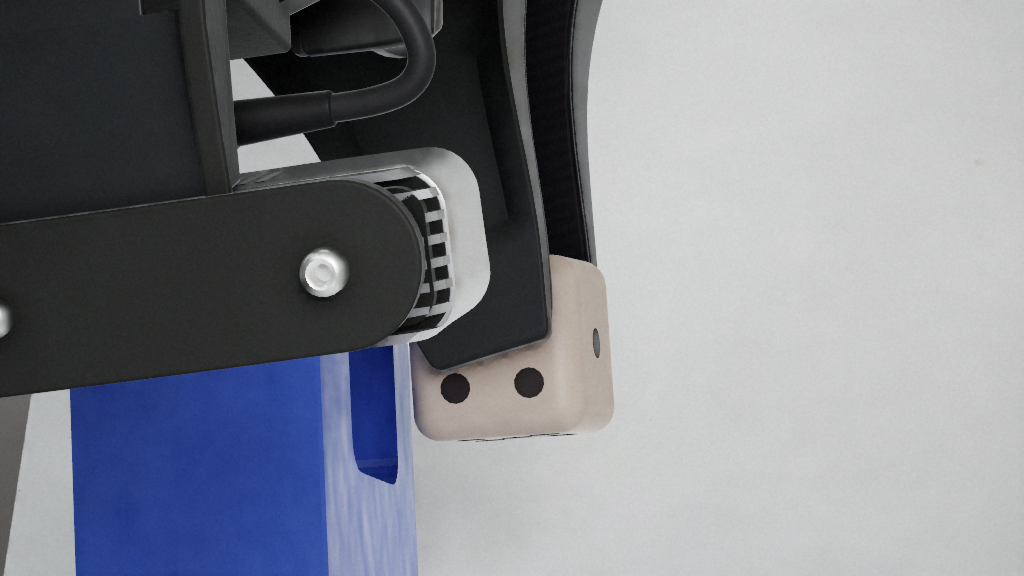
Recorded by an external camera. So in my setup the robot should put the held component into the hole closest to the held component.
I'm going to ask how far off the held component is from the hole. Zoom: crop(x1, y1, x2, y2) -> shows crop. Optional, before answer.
crop(210, 86, 700, 576)
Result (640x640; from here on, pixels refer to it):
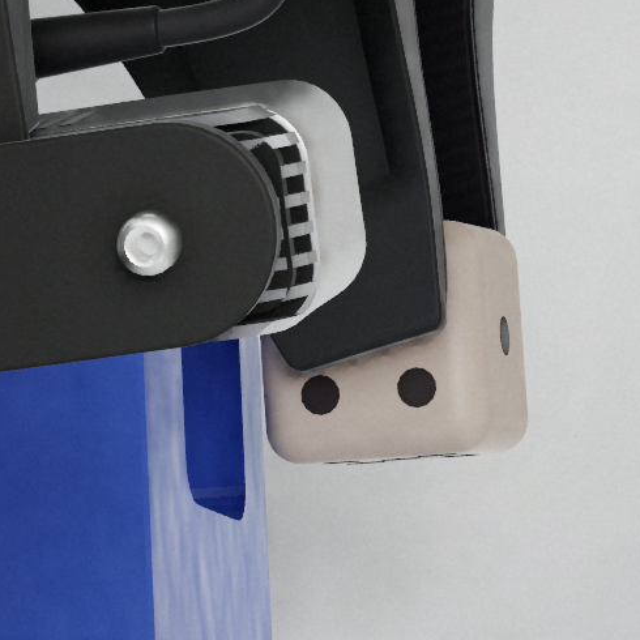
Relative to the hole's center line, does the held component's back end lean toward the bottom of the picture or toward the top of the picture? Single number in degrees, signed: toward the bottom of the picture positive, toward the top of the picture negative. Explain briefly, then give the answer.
Leading end at [282, 353]
30 mm back along its center line: [503, 335]
If it were straight, that would be at [506, 337]
The difference has a component of 1.3 px toward the top of the picture
At about 7.65 px/mm, that's 1.3 / 7.65 = 0.2 mm
Its back end leans asin(0.2 / 30) = 0° that way
Answer: 0
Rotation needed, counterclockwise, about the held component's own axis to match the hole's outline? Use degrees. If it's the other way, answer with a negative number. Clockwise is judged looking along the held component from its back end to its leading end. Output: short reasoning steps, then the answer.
Across its leading end, its midline runs from [275, 249] to [289, 457]
Matched to the hole, that would run from [278, 250] to [287, 457]
So it's rolled about 5° counterclockwise
Answer: -5
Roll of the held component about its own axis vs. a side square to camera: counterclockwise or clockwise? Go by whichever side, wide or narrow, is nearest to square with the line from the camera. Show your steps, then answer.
Across its leading end, its midline runs from [275, 249] to [289, 457]
Square to the camera, that would run from [274, 249] to [291, 457]
So it's rolled about 3° clockwise
Answer: clockwise
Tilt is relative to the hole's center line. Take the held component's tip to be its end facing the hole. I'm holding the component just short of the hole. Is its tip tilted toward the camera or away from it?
Away from the camera.
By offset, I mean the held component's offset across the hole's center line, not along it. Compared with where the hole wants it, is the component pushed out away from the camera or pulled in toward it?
Pulled in
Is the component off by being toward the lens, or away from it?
Toward the lens, 1.3 mm.
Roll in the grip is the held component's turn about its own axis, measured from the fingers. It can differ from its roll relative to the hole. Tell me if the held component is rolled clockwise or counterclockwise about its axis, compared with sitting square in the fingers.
counterclockwise
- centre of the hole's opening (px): [212, 380]
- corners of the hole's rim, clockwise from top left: [175, 229], [235, 267], [247, 524], [187, 500]
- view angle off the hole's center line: 77°
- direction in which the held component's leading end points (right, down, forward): [-0.97, 0.08, 0.24]
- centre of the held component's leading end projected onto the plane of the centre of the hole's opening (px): [208, 359]
